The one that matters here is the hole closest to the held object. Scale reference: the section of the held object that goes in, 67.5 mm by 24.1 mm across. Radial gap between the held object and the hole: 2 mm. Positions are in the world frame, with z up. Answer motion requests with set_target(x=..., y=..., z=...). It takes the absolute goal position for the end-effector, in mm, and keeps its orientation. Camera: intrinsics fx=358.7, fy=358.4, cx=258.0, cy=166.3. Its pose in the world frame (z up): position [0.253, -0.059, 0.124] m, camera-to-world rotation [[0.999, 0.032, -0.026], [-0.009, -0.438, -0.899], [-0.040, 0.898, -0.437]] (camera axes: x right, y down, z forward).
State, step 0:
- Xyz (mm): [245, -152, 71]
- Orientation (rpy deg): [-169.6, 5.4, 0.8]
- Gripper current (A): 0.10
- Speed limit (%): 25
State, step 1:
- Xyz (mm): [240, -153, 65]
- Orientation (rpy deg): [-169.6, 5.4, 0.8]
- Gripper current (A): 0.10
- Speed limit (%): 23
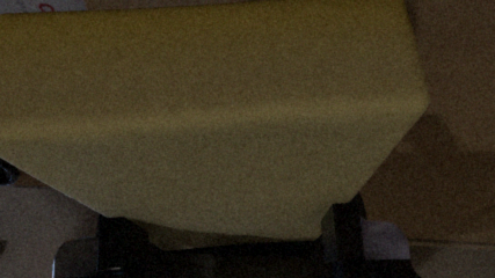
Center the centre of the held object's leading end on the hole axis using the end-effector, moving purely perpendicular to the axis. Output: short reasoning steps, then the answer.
Now at [240, -153, 65]
Move by [-3, 0, 1]
x: 240 - 3 = 237
y: -153 + 0 = -153
z: 65 + 1 = 66
Final answer: set_target(x=237, y=-153, z=66)
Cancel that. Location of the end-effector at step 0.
[245, -152, 71]
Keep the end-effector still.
set_target(x=240, y=-153, z=65)
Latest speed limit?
23%
